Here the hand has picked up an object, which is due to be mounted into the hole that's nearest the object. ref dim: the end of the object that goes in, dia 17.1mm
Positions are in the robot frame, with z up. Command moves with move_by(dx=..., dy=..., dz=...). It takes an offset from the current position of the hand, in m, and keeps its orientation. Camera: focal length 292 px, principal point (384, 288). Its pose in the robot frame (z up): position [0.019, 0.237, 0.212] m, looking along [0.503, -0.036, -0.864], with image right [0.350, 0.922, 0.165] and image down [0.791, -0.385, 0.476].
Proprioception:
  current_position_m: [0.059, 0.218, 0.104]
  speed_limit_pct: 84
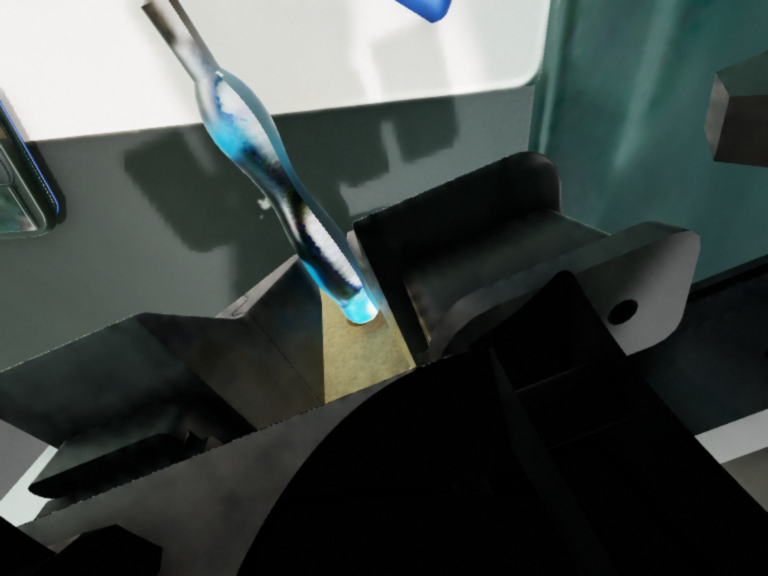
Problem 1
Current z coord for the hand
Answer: 0.104

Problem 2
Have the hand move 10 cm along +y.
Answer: move_by(dx=0.000, dy=0.100, dz=0.000)

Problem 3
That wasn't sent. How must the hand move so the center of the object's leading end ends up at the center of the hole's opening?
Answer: move_by(dx=0.006, dy=-0.003, dz=-0.008)
